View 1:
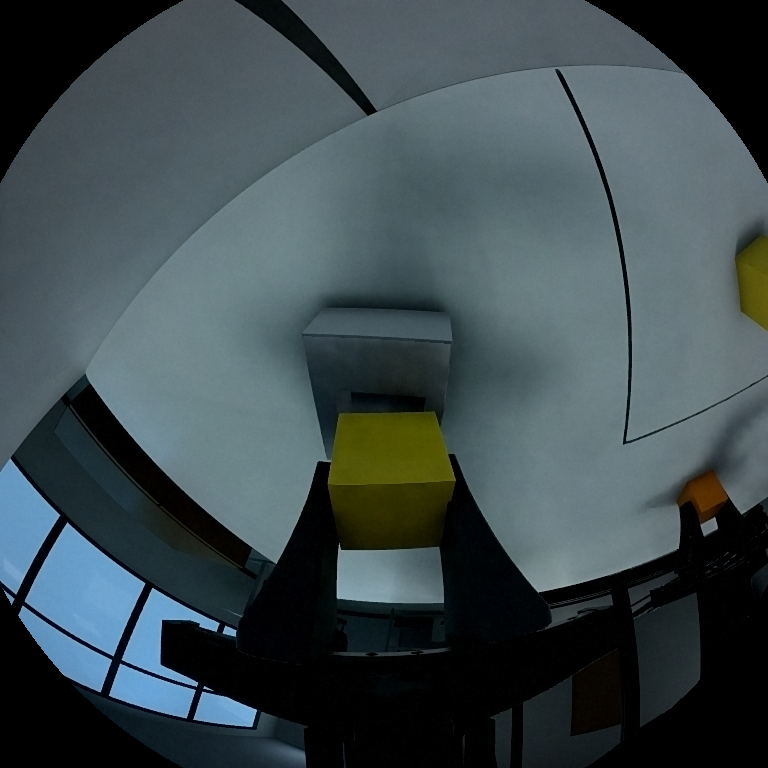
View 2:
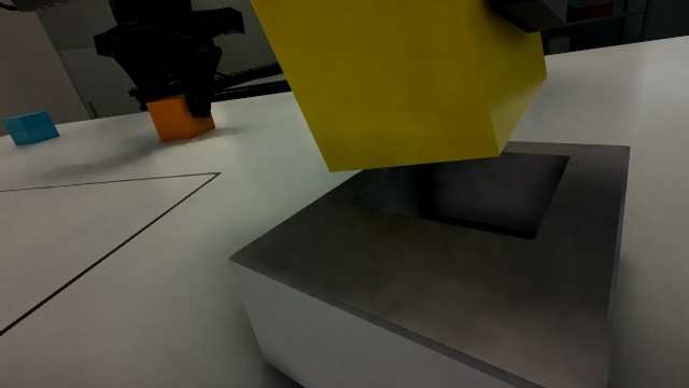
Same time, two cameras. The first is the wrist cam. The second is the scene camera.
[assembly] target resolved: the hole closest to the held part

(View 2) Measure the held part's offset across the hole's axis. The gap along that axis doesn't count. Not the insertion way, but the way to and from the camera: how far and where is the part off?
3 mm too far from the camera
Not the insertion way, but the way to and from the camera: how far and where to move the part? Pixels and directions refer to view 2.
3 mm closer to the camera
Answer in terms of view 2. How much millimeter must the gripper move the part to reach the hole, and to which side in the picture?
5 mm to the right
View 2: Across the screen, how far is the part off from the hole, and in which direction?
5 mm to the left
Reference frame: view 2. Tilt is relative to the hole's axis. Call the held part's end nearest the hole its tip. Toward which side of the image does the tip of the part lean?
Right
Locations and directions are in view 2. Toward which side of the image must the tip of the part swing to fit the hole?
Left
